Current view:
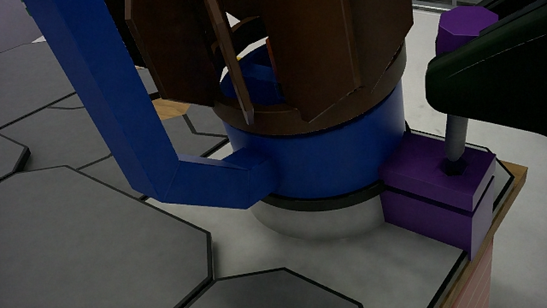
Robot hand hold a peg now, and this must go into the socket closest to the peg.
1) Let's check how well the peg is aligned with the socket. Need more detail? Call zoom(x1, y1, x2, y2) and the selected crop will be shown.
zoom(400, 80, 500, 180)
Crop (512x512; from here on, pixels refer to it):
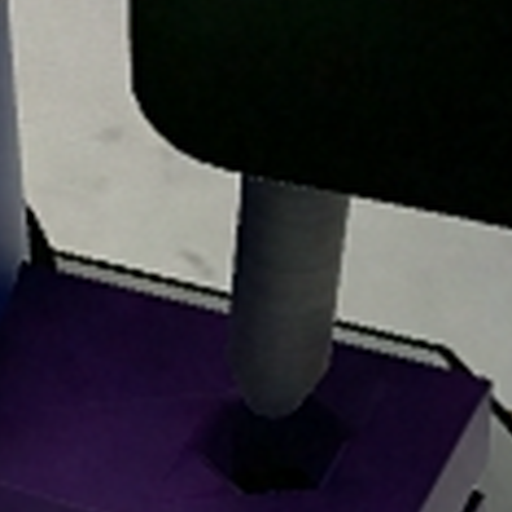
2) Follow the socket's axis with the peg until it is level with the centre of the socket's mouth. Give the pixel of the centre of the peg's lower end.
[272, 440]
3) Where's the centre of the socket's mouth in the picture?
[272, 438]
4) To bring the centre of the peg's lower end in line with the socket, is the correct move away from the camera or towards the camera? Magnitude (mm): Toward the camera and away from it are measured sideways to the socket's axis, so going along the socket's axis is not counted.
0.2 mm away
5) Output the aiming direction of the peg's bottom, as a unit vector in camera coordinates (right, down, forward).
[0.15, 0.71, 0.68]
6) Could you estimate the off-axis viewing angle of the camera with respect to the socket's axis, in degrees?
45
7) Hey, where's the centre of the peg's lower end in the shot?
[271, 402]
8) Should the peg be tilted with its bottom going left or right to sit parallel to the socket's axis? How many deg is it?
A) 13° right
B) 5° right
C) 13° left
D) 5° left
B
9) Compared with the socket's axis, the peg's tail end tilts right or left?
right
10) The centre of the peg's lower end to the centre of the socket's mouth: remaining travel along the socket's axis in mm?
3.3 mm
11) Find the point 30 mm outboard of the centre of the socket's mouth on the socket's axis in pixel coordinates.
[270, 46]
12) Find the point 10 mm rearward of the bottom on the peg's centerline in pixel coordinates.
[285, 280]
